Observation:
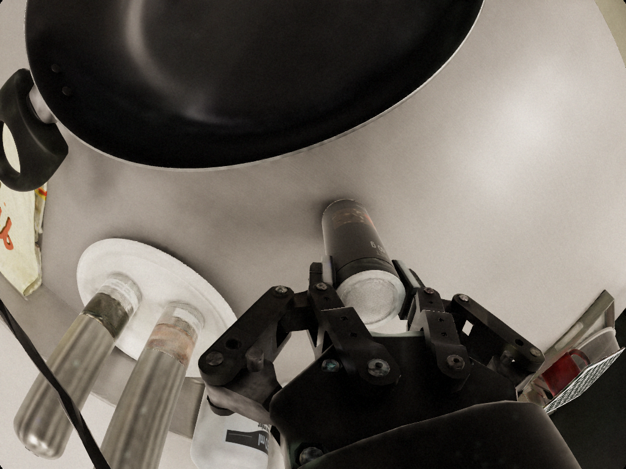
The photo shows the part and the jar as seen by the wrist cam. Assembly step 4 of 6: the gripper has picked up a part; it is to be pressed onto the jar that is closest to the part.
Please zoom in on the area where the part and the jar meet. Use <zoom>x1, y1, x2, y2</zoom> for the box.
<zoom>320, 230, 460, 370</zoom>
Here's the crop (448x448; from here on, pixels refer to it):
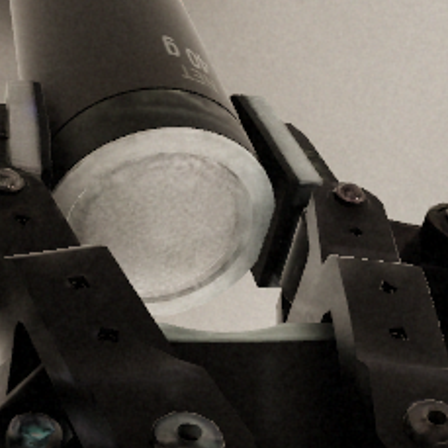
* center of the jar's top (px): (144, 180)
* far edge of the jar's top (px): (165, 255)
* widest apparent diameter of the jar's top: 221 px
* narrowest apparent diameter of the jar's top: 166 px
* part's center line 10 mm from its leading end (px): (156, 222)
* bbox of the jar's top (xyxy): [33, 87, 250, 260]
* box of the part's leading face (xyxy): [32, 89, 253, 272]
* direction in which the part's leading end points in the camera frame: [-0.01, -0.41, 0.91]
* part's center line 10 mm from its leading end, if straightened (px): (156, 225)
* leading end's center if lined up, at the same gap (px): (146, 188)
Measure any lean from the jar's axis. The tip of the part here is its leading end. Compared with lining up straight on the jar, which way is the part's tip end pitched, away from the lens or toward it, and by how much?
Away from the lens, 4°
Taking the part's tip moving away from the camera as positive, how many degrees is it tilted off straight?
4°
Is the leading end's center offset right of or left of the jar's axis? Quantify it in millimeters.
0 mm
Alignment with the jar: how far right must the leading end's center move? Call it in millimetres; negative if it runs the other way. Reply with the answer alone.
0
